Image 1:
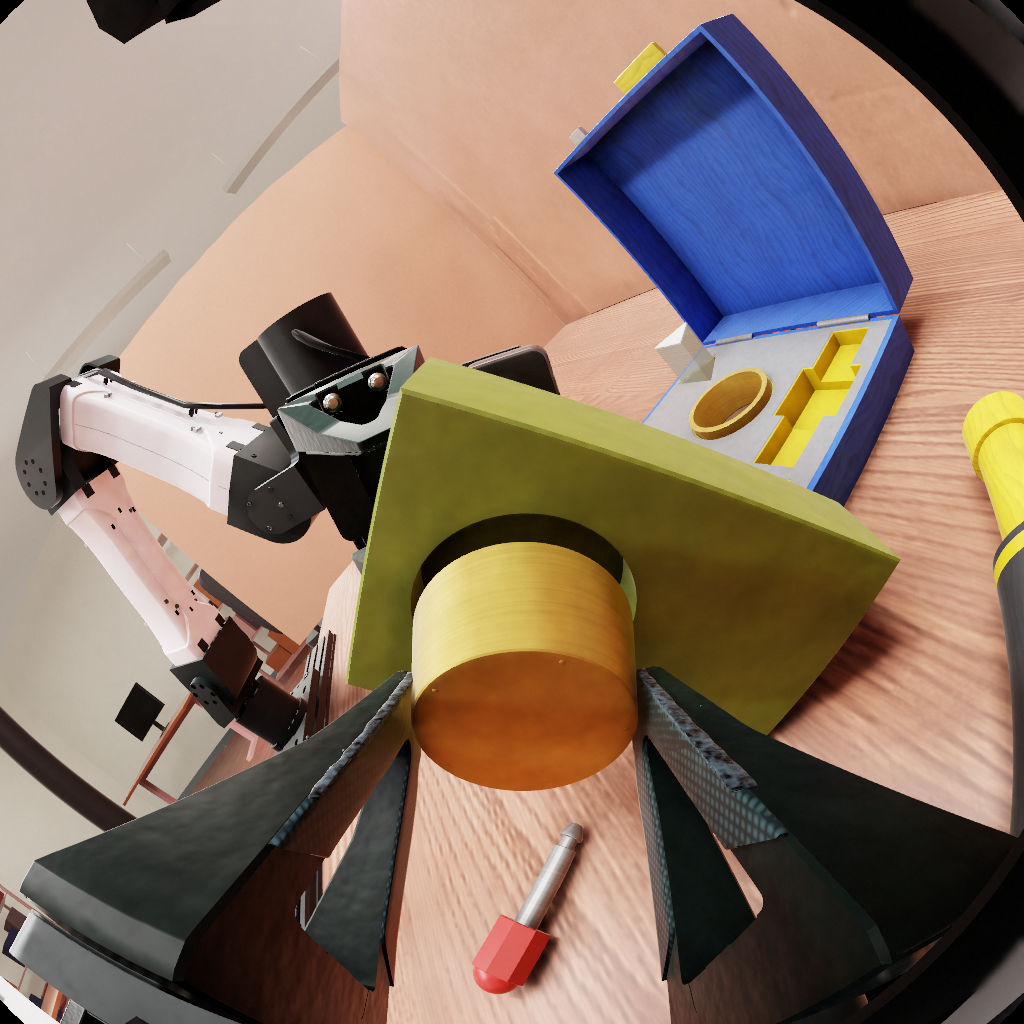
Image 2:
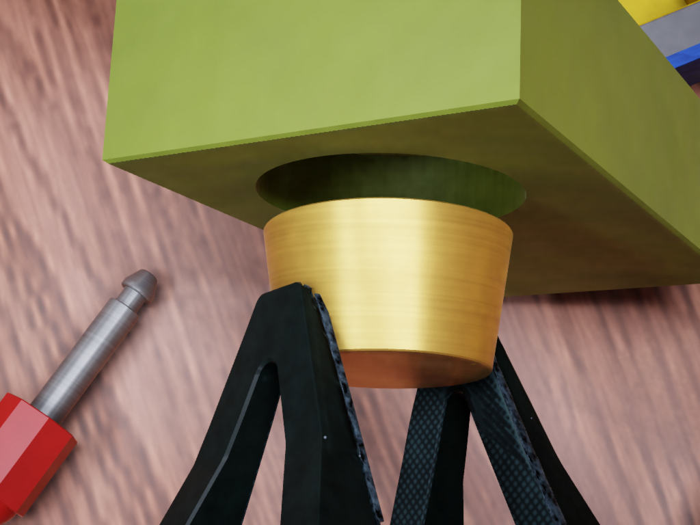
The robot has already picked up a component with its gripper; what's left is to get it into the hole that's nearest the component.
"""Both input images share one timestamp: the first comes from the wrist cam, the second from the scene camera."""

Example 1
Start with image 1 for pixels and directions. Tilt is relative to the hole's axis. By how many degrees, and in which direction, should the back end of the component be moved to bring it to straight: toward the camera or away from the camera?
2°, away from the camera
